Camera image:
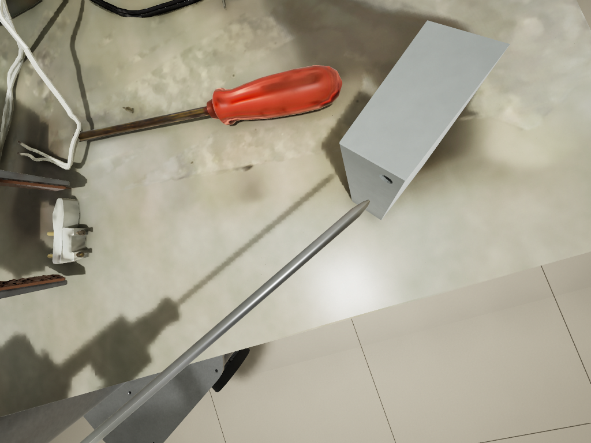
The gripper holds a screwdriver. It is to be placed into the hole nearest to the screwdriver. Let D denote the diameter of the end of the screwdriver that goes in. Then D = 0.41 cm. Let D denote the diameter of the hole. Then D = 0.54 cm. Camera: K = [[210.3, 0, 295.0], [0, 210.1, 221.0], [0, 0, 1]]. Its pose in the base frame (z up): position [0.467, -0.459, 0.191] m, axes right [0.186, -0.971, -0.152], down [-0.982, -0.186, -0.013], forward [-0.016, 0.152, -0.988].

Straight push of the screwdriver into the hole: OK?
Not yet. Swing the screwdriver's back end 12° right and 8° away from the camera, pivoting on its leading end. Then push it straight in.
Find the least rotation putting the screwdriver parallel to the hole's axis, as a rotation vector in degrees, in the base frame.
[-3, -6, 13]
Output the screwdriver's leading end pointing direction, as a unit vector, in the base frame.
[0.78, -0.61, -0.11]
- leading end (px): [369, 200]
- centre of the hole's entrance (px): [385, 179]
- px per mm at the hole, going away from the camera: 0.9
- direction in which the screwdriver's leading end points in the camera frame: [0.76, -0.65, 0.01]
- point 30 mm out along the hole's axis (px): [334, 247]
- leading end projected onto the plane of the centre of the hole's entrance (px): [385, 178]
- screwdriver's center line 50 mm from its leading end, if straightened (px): [286, 310]
